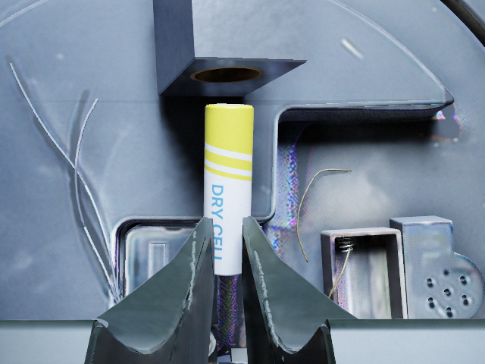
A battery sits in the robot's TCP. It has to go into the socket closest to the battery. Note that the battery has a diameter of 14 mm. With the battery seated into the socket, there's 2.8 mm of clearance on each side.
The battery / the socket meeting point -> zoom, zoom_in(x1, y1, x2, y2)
zoom_in(80, 20, 350, 290)
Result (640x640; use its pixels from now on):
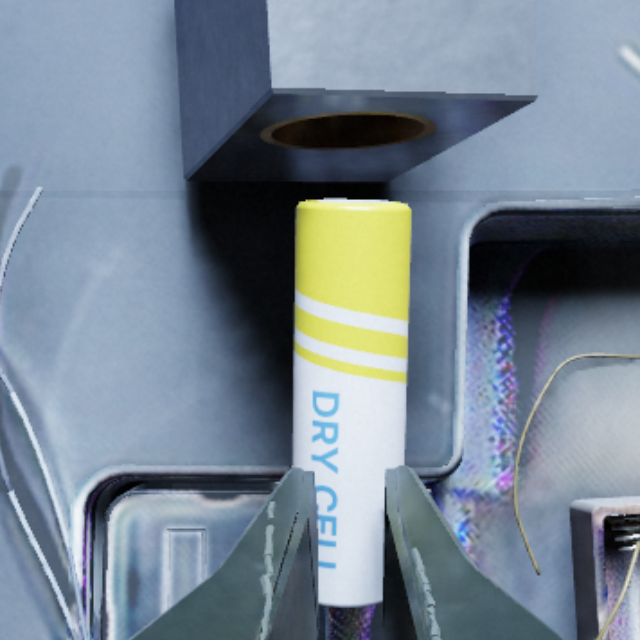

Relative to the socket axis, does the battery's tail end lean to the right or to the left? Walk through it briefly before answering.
Leading end at (353, 200)
50 mm back along its center line: (345, 596)
If it were straight, that would be at (376, 614)
The difference has a component of 30.6 px to the left
At about 8.08 px/mm, that's 30.6 / 8.08 = 3.8 mm
Its tail end leans asin(3.8 / 50) = 4° that way, so its leading end points to the right
So: left

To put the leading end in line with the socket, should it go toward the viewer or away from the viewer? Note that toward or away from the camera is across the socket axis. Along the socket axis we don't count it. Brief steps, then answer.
Leading end at (353, 200), socket at (348, 132)
Gap along the axis ≈ 10.1 mm
Pushed straight in, it lands at (349, 117)
Its miss has a component of 14.7 px toward the viewer
Scale that way ≈ 1.76 px/mm
Offset = 14.7 / 1.76 = 8.4 mm
So: away

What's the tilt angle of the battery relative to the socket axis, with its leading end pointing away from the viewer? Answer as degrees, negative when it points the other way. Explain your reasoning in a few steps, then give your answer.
If it were straight, the battery would be seen about 81° from end-on
It's seen about 92° from end-on
Its tail end leans 92 - 81 = 11° away from the viewer, so its leading end points toward the viewer
So: -11

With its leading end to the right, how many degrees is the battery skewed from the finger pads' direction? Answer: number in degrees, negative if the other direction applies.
1

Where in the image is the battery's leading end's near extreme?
(353, 202)

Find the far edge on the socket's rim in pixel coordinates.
(349, 147)

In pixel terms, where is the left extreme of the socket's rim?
(271, 136)

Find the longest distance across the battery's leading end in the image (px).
115

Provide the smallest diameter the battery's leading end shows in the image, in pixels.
4

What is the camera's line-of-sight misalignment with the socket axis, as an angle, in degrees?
78

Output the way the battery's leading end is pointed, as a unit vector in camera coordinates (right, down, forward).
[0.03, -0.99, -0.17]
